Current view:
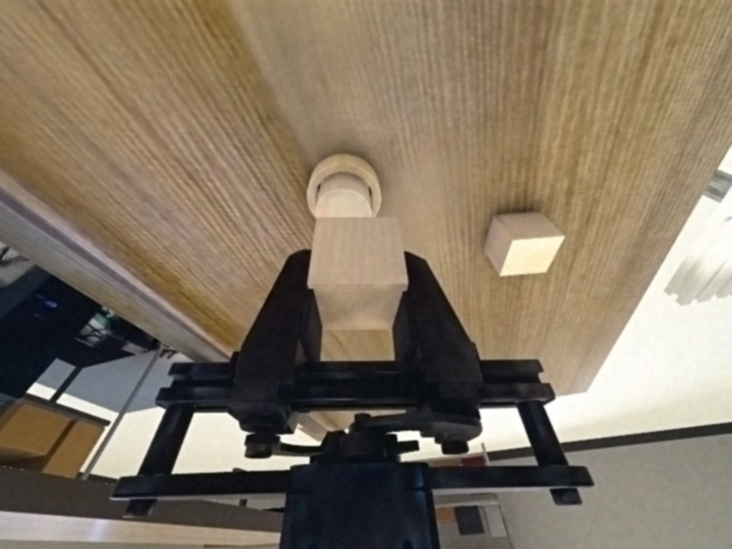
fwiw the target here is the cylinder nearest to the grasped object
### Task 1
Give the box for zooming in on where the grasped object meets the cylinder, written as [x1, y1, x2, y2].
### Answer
[230, 110, 460, 340]
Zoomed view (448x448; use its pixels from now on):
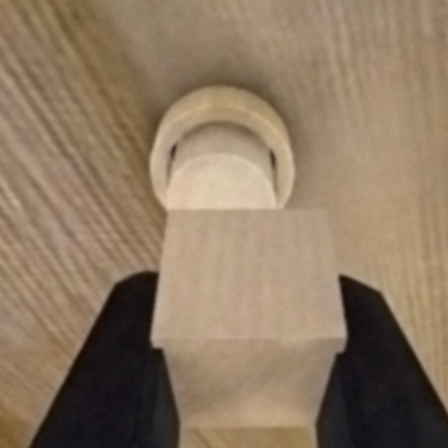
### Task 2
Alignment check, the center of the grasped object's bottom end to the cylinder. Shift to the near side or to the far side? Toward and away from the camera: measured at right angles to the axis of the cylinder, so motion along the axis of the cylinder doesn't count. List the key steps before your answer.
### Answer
Leading end at x=248, y=264, cylinder at x=221, y=205
Gap along the axis ≈ 37.5 mm
Pushed straight on, it lands at x=247, y=177
Its miss has a component of 29.3 px to the near side
Scale that way ≈ 3.42 px/mm
Offset = 29.3 / 3.42 = 8.6 mm
Answer: far side
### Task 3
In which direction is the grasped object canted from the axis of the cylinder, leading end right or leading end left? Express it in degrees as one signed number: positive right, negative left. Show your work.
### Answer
Leading end at x=248, y=264
20 mm back along its center line: x=249, y=344
If it were straight, that would be at x=250, y=332
The difference has a component of 0.4 px left
At about 5.58 px/mm, that's 0.4 / 5.58 = 0.1 mm
Its rear end leans asin(0.1 / 20) = 0° that way
Answer: 0
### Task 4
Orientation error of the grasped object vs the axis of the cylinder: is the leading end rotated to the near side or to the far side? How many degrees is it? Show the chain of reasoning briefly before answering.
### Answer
If it were straight, the grasped object would be seen about 37° from end-on
It's seen about 46° from end-on
Its rear end leans 46 - 37 = 9° to the far side, so its leading end points to the near side
Answer: 9° to the near side
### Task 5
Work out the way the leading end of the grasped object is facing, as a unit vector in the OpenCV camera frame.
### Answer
[-0.02, -0.79, 0.61]
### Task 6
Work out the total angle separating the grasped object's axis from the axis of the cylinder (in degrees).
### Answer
9
